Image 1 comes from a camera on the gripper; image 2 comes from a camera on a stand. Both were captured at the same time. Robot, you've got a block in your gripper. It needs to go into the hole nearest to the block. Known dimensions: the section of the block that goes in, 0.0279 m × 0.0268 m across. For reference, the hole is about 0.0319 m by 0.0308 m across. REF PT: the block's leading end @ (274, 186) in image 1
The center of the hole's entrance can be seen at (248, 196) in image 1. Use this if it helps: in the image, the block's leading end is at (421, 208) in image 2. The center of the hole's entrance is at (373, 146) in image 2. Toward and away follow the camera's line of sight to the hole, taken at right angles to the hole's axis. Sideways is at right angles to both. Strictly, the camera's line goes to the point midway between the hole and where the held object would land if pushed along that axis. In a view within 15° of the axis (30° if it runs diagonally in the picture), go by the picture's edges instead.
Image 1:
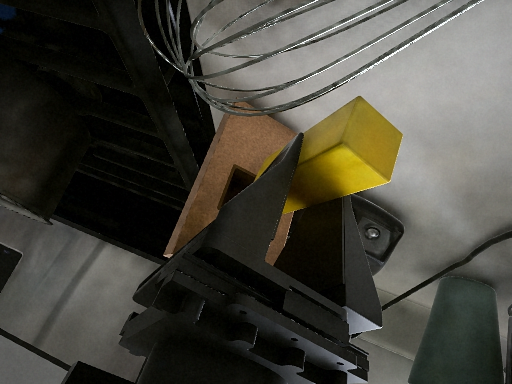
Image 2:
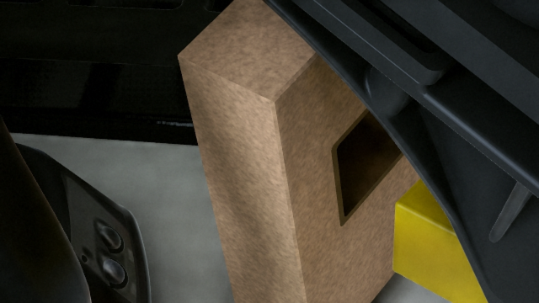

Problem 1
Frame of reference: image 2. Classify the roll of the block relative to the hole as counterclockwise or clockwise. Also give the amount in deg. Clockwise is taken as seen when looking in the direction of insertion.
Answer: Clockwise, 7.9°
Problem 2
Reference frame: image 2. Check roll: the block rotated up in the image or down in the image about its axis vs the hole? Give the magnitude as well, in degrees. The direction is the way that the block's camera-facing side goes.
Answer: Up, 7.9°
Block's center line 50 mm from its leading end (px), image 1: (324, 162)
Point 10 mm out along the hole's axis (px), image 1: (254, 193)
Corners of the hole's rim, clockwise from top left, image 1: (235, 167), (273, 187), (261, 226), (220, 207)
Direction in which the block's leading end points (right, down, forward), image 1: [-0.45, 0.22, 0.87]
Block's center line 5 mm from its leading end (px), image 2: (436, 215)
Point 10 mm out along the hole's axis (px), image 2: (403, 161)
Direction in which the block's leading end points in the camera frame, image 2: [-0.78, -0.41, 0.47]
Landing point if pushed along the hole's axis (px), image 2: (360, 177)
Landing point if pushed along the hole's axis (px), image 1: (260, 193)
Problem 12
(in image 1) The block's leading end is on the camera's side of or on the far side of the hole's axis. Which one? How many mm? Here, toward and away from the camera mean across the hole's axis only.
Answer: Far side, 9 mm
